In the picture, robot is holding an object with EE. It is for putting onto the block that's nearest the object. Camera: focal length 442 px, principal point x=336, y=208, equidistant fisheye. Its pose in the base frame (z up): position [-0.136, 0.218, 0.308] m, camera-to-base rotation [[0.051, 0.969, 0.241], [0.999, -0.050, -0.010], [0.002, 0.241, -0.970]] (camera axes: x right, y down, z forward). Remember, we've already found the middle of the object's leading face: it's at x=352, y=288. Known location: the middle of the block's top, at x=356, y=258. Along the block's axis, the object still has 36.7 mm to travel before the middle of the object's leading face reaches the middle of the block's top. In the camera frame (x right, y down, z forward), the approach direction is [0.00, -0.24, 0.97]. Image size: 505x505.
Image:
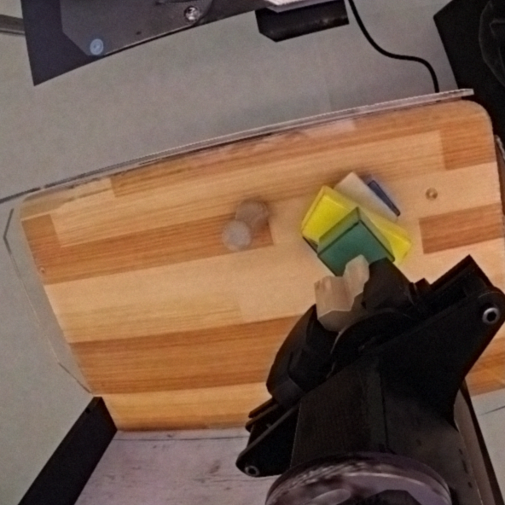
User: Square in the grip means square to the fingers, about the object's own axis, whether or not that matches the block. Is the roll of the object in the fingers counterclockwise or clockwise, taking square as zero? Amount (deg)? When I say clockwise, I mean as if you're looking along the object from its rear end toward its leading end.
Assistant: Clockwise, 8°
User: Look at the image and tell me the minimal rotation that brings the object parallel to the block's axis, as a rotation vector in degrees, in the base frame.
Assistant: [5, -9, 0]
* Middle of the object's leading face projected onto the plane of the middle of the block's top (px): x=349, y=258
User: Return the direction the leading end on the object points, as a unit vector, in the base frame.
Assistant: [-0.15, -0.09, -0.98]
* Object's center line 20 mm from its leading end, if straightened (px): x=353, y=309
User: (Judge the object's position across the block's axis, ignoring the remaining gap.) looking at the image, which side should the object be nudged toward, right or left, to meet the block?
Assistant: right
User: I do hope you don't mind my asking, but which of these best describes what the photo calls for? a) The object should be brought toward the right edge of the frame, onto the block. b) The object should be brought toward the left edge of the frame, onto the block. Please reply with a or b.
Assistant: a
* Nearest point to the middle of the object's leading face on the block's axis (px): x=360, y=288
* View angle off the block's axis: 21°
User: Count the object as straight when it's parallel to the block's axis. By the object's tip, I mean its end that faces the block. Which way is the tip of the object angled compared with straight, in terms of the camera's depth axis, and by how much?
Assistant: Toward the camera, 9°
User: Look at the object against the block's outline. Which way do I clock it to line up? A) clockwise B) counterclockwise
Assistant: B
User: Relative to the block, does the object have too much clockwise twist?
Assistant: Yes.
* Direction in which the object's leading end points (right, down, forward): [-0.10, -0.38, 0.92]
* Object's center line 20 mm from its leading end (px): x=358, y=316
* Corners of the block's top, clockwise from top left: x=315, y=256, x=360, y=219, x=396, y=260, x=352, y=295
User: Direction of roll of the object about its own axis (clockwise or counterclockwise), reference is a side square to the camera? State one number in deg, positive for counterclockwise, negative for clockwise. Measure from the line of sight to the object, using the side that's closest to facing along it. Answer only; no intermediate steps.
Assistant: 21
